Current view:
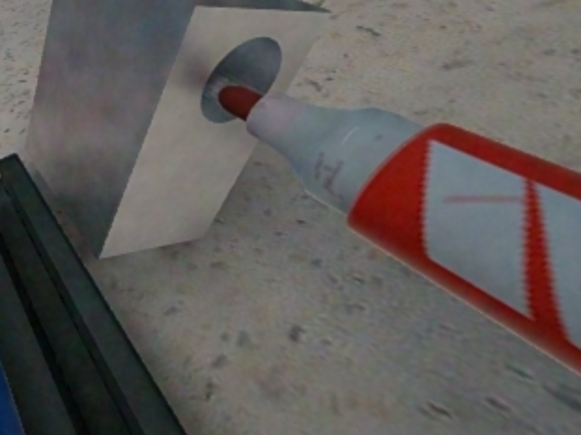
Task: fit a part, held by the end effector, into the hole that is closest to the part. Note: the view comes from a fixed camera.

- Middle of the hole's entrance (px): (241, 82)
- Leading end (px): (220, 91)
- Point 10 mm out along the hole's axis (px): (290, 110)
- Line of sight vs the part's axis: 56°
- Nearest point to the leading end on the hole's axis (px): (247, 86)
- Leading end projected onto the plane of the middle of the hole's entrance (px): (214, 87)
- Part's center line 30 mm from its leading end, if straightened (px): (413, 213)
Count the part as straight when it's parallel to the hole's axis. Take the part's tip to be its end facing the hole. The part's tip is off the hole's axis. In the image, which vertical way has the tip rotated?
Down
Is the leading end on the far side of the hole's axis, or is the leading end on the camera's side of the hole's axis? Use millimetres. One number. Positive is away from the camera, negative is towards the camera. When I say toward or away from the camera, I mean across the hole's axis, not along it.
-5.0
